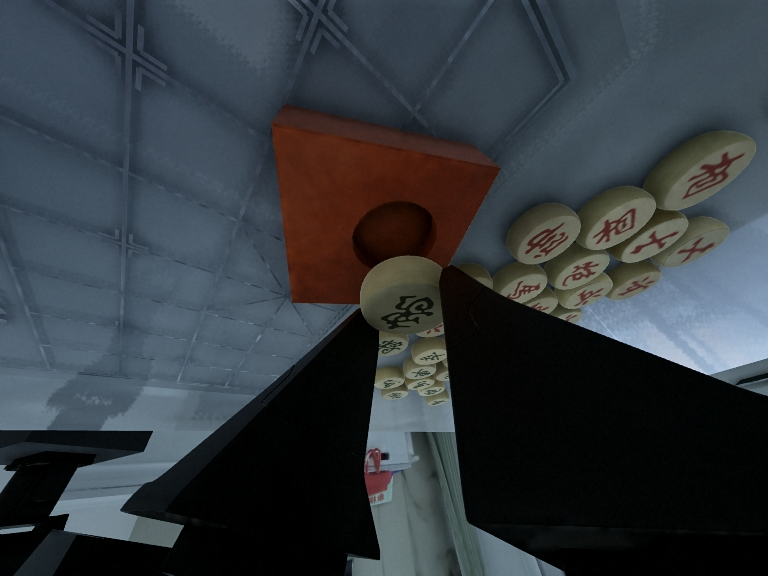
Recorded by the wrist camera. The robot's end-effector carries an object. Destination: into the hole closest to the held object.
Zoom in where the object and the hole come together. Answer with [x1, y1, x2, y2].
[280, 160, 480, 360]
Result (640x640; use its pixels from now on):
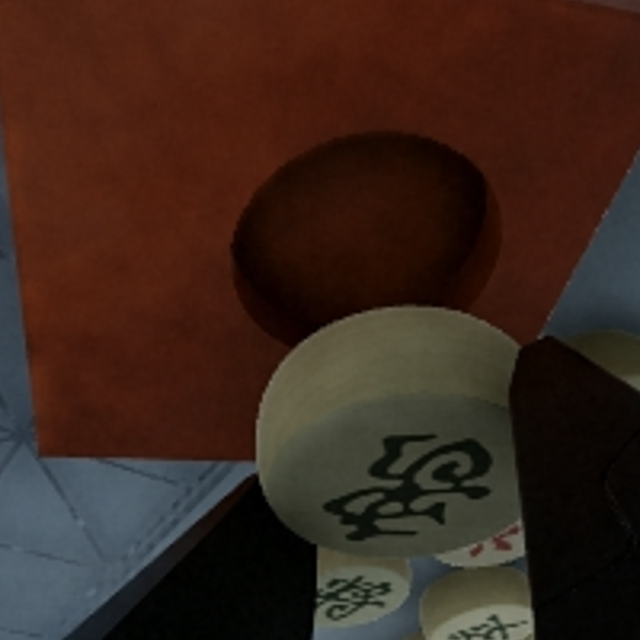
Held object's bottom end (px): (399, 404)
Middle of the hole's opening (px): (367, 260)
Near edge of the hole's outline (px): (335, 138)
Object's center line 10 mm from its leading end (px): (406, 465)
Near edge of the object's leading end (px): (372, 304)
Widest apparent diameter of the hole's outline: 277 px
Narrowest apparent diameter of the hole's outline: 221 px
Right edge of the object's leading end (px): (536, 379)
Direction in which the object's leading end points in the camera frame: [-0.03, -0.75, 0.66]
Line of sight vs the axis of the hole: 38.1 degrees
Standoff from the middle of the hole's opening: 18.3 mm
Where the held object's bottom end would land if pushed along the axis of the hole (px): (375, 312)

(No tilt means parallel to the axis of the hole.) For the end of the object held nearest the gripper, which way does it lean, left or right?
left

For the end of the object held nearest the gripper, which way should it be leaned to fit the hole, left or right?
right

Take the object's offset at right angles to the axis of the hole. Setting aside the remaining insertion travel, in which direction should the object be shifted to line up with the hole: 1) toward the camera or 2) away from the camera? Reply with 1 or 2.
1

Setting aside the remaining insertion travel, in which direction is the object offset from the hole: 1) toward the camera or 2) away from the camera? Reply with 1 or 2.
2
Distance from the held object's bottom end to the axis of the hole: 9.5 mm
